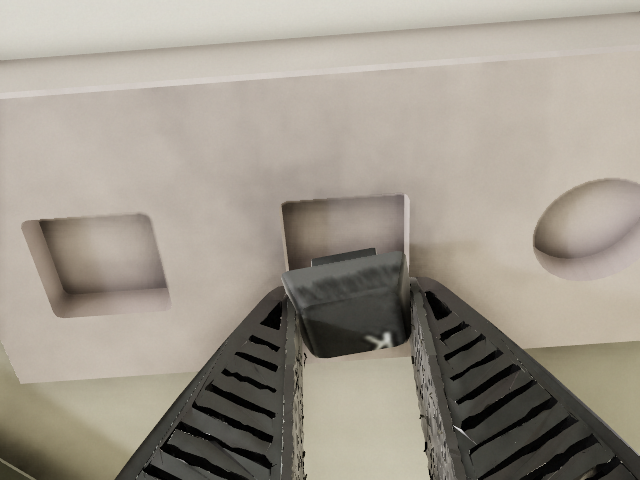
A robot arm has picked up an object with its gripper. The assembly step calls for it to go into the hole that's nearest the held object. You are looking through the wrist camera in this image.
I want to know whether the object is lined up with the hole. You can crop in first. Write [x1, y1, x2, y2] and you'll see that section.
[210, 150, 460, 400]
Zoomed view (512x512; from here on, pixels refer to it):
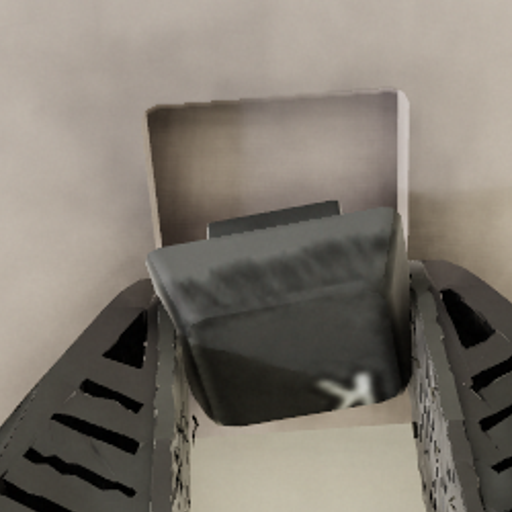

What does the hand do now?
Swing the object's tail end 9° towards the camera, pivoting on its leading end. Twist it 8° clockwise, as seen from its tail end. Move the object 2 mm towards the camera. Then slide it straight in.

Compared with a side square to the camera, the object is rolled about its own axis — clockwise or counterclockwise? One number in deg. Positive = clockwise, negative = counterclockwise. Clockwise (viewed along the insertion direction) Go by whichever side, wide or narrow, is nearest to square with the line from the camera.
-5

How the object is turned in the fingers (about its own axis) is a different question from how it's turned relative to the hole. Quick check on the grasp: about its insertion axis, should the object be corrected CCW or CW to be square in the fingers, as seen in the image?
CW

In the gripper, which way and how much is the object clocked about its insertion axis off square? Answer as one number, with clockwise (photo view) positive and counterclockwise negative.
-8°

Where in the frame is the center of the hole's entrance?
x=279, y=205

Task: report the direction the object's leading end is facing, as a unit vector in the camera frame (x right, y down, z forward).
[-0.07, -0.70, 0.71]

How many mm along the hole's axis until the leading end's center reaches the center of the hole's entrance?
4 mm

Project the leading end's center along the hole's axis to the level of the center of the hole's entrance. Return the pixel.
x=280, y=225
